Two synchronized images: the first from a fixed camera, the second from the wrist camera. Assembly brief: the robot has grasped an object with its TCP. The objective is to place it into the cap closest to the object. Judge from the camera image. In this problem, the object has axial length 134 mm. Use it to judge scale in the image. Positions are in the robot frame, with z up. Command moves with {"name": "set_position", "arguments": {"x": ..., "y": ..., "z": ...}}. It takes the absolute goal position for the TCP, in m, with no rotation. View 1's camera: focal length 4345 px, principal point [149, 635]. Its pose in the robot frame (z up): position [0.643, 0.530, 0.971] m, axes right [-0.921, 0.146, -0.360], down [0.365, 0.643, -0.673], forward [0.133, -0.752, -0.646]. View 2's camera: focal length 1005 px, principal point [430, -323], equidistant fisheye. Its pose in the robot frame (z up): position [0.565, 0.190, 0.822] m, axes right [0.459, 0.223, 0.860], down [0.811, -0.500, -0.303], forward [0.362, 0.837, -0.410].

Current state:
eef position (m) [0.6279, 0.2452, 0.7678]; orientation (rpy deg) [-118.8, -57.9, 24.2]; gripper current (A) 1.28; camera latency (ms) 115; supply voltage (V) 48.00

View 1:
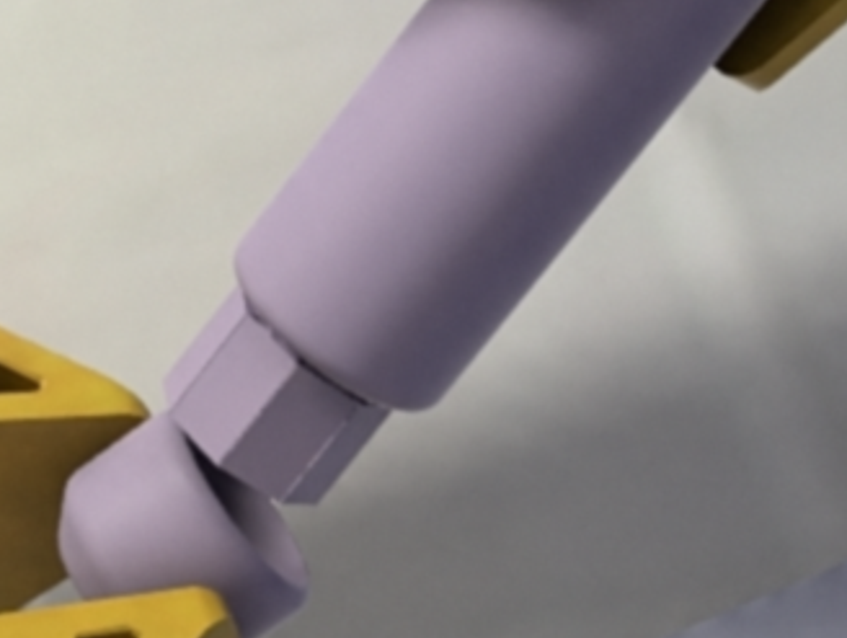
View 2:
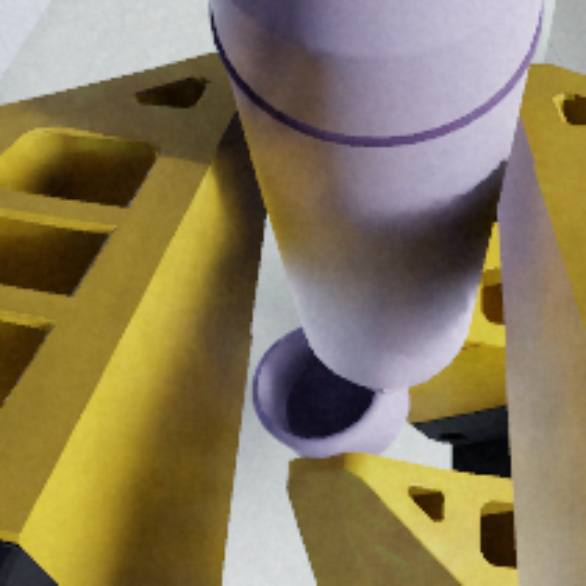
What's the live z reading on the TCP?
0.7678

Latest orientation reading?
[-118.8, -57.9, 24.2]

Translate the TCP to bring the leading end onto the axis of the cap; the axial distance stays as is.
{"name": "set_position", "arguments": {"x": 0.6256, "y": 0.2383, "z": 0.7574}}
